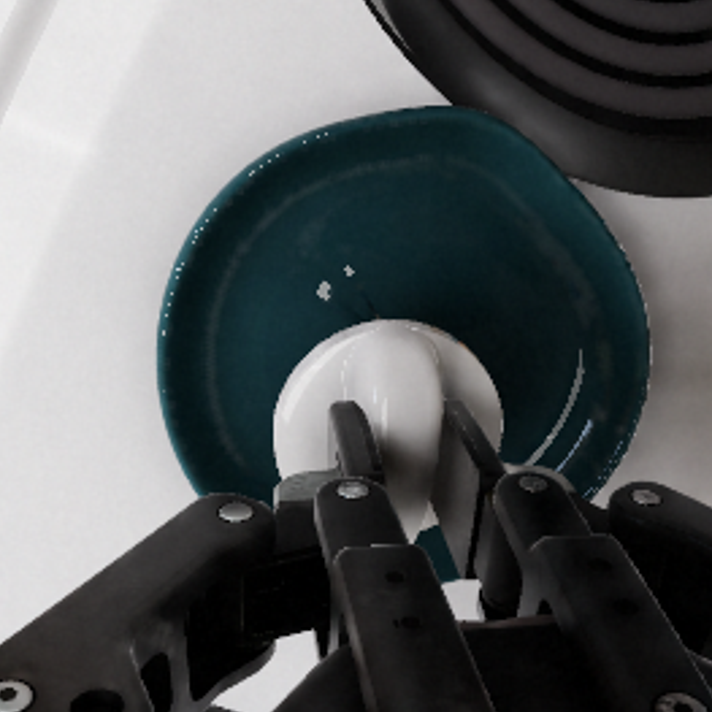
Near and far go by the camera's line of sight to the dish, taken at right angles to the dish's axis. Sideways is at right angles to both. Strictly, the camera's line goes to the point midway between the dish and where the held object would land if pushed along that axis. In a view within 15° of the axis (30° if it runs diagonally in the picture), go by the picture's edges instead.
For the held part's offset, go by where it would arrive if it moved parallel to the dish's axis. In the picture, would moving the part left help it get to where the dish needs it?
No
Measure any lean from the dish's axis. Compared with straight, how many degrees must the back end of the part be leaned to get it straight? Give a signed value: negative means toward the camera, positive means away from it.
-4°
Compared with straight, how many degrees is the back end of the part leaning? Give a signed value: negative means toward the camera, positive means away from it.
+4°
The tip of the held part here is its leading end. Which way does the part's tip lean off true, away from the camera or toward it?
Toward
